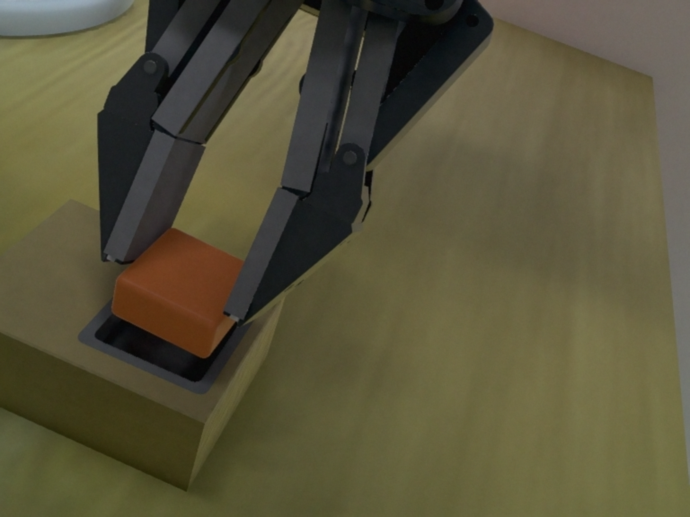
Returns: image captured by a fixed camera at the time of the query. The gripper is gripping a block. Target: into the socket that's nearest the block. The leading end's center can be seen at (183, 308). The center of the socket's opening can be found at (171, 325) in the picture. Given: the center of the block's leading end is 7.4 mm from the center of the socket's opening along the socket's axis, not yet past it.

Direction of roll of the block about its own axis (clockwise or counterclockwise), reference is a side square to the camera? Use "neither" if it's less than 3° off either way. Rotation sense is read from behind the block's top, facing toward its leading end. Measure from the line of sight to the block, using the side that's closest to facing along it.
clockwise
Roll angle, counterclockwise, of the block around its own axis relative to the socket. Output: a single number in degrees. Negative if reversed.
-3
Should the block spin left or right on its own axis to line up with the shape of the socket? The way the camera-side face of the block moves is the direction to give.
right
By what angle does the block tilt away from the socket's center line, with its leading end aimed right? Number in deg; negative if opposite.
-1
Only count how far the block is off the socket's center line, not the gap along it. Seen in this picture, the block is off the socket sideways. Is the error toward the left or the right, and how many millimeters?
Toward the right, 2.3 mm
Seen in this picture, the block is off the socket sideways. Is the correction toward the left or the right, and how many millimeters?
Toward the left, 2.3 mm
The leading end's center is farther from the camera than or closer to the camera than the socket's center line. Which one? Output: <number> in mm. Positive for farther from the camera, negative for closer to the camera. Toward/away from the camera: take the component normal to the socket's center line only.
0.3
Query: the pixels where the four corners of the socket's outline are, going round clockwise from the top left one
(148, 273), (244, 314), (198, 384), (91, 336)
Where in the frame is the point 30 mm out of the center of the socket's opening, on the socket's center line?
(187, 248)
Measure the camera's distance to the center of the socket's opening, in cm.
24.7 cm
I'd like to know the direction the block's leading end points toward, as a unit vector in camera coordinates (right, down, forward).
[-0.29, 0.75, 0.59]
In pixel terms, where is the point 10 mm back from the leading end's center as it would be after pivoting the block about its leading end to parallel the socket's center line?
(188, 283)
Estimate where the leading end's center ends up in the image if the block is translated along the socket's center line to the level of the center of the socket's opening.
(179, 326)
